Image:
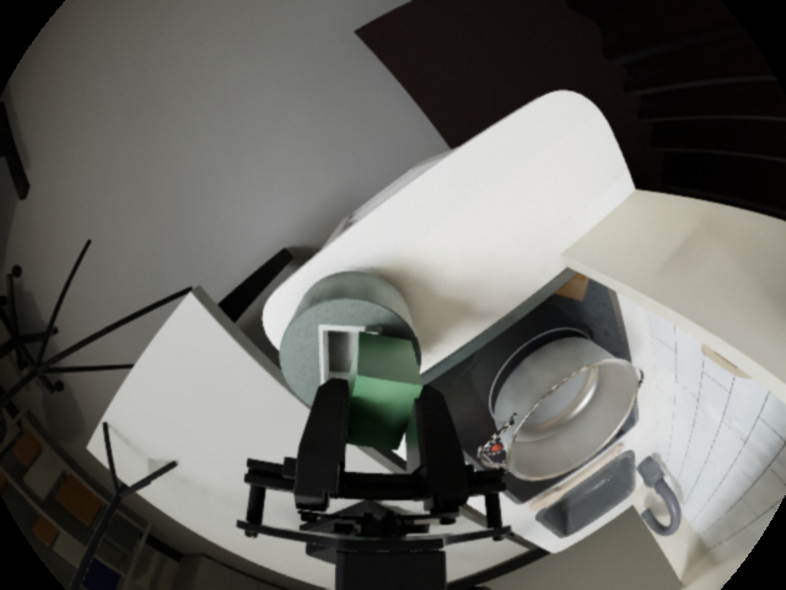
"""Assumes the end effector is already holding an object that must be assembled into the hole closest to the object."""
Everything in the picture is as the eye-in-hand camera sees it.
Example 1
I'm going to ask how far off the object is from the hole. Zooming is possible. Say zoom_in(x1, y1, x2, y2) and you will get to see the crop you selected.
zoom_in(290, 240, 480, 430)
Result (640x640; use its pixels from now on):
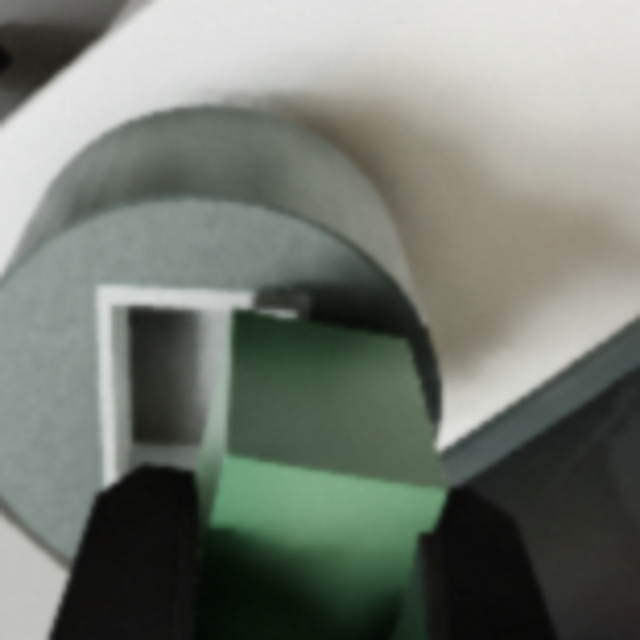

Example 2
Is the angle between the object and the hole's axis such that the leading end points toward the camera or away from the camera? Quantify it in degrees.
0°

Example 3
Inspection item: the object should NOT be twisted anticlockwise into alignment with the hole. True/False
False

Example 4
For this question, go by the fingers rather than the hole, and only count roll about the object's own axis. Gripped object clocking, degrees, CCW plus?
-7°

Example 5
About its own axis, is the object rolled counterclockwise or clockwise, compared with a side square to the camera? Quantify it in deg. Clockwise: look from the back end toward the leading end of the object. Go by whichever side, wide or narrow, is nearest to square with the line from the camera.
clockwise, 15°

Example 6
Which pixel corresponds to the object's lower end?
[291, 433]

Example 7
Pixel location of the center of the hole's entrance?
[201, 422]

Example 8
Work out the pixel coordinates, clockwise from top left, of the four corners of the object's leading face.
[232, 306], [408, 339], [343, 541], [185, 515]

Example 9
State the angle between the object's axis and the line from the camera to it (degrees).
34°

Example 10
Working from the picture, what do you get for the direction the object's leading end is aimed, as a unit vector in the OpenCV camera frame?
[-0.08, -0.34, 0.94]

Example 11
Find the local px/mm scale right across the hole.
6.4

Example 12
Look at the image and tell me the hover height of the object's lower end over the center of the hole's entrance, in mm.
4.3 mm

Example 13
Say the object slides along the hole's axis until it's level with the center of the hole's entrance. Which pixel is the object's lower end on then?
[290, 417]

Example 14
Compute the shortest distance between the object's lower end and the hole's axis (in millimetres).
13.9 mm
